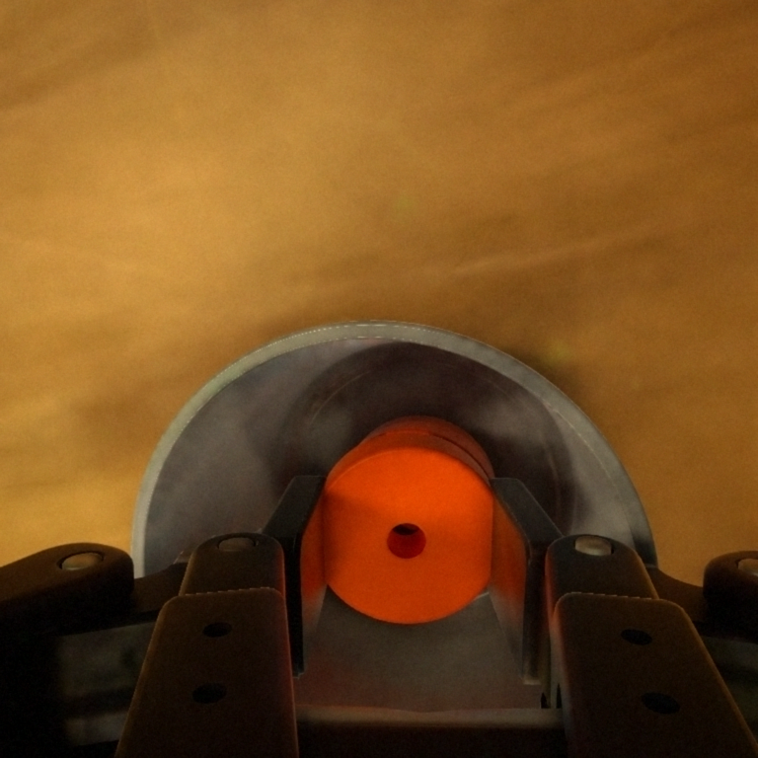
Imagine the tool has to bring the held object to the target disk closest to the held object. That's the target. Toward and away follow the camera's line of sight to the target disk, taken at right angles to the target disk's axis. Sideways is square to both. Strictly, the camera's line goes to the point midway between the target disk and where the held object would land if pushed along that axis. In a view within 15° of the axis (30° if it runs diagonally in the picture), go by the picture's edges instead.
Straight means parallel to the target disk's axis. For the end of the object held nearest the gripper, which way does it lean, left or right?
right
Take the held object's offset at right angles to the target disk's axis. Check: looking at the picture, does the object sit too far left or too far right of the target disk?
Too far left
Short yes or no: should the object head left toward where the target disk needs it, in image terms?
No
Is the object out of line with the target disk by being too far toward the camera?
Yes
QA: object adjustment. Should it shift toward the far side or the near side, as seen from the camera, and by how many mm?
Far side, 1.5 mm
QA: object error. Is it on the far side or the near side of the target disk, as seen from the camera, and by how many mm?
Near side, 1.5 mm
